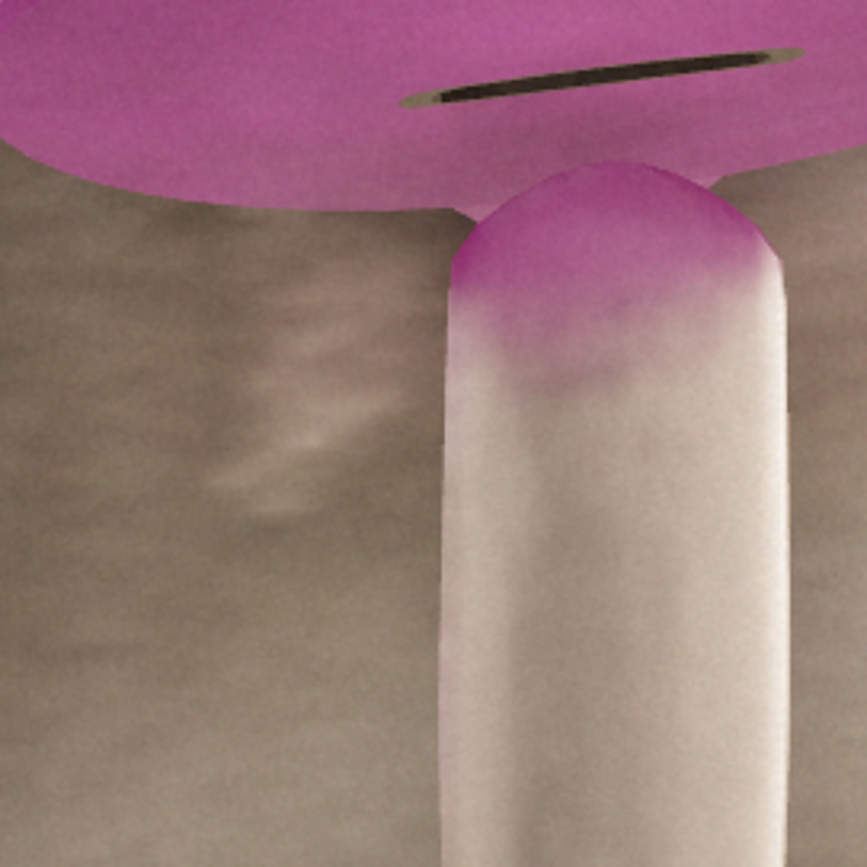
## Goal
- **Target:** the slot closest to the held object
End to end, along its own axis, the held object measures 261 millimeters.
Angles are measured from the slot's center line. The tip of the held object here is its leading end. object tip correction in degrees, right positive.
-5.9

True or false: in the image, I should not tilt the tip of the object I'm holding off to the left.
False

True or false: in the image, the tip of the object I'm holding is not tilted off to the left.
True

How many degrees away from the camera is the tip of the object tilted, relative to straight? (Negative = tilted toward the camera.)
11.4°

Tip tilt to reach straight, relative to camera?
11.4° toward the camera.

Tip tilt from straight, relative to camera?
11.4° away from the camera.
